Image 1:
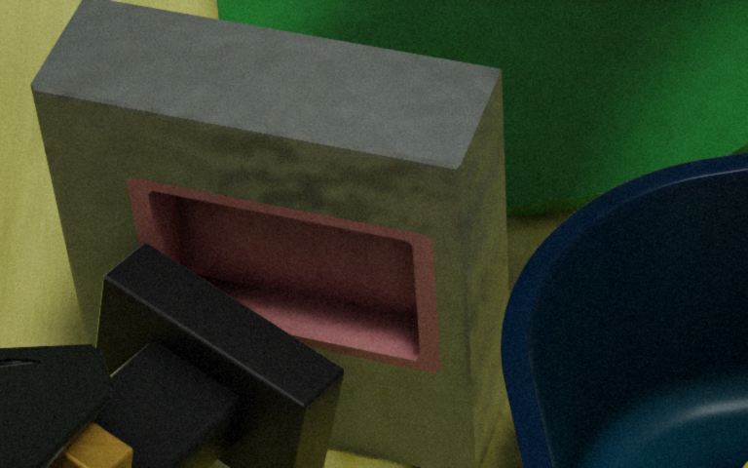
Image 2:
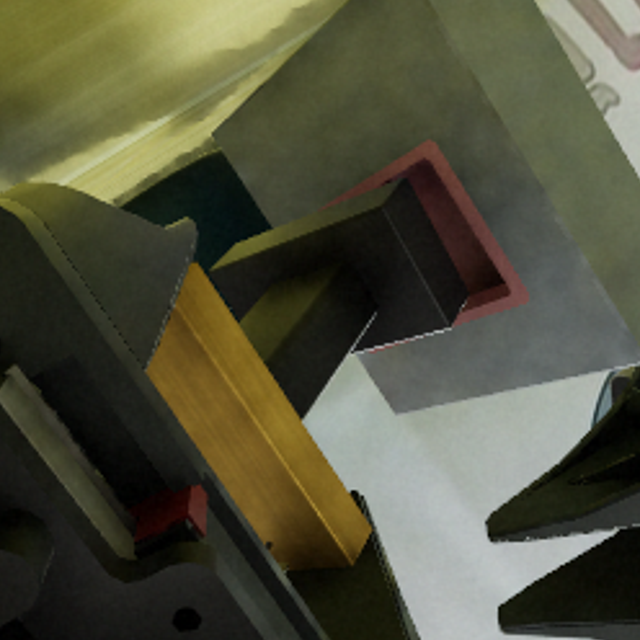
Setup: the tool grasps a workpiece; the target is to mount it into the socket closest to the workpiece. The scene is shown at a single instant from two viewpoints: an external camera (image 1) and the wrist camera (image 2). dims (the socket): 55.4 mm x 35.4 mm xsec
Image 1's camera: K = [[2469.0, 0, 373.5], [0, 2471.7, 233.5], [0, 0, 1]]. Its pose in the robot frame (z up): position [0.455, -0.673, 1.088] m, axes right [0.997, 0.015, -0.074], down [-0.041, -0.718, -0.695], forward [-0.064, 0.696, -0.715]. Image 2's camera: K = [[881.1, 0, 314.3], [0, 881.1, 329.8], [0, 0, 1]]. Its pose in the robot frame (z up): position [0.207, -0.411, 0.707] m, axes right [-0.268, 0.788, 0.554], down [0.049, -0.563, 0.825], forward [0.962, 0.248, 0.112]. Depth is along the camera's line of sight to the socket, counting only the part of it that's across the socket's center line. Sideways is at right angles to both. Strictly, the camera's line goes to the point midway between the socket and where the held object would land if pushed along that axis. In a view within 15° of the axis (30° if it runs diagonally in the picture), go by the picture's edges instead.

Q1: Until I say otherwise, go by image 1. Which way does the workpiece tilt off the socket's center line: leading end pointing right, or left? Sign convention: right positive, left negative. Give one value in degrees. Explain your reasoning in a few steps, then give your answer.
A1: Leading end at (236, 353)
30 mm back along its center line: (141, 437)
If it were straight, that would be at (181, 467)
The difference has a component of 49.3 px left
At about 5.22 px/mm, that's 49.3 / 5.22 = 9.4 mm
Its rear end leans asin(9.4 / 30) = 18° that way, so its leading end points right
So: 18
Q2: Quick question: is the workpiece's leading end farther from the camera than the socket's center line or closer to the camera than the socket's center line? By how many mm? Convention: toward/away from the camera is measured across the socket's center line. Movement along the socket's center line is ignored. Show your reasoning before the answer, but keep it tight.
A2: Image 1: leading end at (236, 353), socket at (285, 276)
Image 2: leading end at (347, 267), socket at (396, 261)
Let g be the gap along the axis, d the offset away from image 1's camera, and s the offset to the right in image 1
s ≈ -2.3 mm
In image 1 it looks 17.9 mm out along the axis: 0.78 g + 0.62 d = 17.9
In image 2 it looks 9.4 mm out along the axis: 0.78 g - 0.31 d + 0.54 s = 9.4
Solving: g = 16.7 mm, d = 7.8 mm
So: 7.8 mm farther
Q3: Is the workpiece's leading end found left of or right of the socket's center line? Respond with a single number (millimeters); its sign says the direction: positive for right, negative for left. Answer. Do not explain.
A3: -2.3
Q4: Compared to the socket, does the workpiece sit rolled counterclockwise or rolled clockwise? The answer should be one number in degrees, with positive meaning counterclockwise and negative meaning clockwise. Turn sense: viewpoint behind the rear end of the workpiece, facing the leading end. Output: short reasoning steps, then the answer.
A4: Across its leading end, its midline runs from (139, 290) to (336, 418)
Matched to the socket, that would run from (139, 306) to (338, 402)
So it's rolled about 10° clockwise
So: -10
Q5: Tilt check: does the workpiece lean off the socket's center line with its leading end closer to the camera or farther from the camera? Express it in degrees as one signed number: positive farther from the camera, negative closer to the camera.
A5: 2
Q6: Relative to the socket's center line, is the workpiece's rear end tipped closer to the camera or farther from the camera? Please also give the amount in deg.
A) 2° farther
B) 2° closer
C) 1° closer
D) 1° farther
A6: B
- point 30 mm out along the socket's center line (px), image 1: (233, 386)
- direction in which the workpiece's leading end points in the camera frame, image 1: [0.57, -0.51, 0.64]
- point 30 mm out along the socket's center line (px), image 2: (312, 325)
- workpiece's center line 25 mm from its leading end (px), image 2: (300, 328)
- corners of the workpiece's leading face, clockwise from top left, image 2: (234, 242), (408, 173), (473, 294), (298, 343)
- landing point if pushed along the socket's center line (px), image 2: (394, 232)
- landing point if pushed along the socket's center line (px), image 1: (265, 293)
